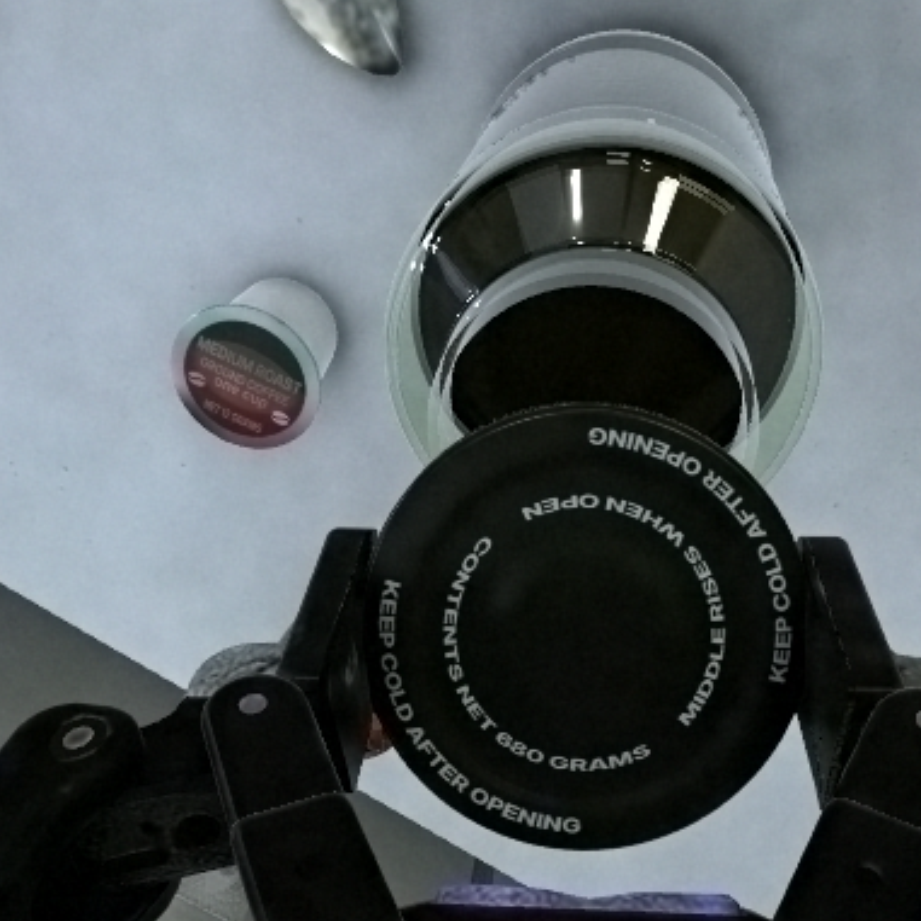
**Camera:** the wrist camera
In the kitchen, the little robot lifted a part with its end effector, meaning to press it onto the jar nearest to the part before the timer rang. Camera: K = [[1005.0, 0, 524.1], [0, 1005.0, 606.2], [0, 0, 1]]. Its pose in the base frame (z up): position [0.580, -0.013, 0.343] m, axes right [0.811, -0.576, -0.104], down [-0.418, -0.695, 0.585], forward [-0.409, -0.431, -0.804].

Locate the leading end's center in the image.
(582, 624)
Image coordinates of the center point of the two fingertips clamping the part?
(582, 557)
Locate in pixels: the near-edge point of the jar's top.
(607, 271)
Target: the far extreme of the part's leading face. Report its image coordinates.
(563, 832)
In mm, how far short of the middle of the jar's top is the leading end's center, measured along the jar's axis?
42 mm
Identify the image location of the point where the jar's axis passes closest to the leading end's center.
(575, 567)
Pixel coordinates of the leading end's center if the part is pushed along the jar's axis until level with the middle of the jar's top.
(595, 489)
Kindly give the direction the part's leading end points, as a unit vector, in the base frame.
[-0.31, -0.34, -0.89]
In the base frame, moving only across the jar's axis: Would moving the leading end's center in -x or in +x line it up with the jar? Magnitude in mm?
+x, 5 mm
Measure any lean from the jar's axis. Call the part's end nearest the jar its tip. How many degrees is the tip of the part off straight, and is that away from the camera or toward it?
27°, away from the camera
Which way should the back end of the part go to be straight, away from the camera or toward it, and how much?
Away from the camera, 27 degrees.
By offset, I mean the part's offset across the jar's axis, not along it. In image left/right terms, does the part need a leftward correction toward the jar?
Yes
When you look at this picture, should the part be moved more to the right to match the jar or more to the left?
left
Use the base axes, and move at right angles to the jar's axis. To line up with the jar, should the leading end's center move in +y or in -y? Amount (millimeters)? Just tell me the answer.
+y, 9 mm
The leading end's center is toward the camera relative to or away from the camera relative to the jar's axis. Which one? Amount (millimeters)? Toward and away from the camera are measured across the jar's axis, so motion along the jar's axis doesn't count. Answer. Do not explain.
Away, 10 mm
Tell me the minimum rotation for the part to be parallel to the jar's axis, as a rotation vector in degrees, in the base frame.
[20, -18, 0]
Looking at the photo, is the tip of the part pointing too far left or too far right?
It's pointing too far left.
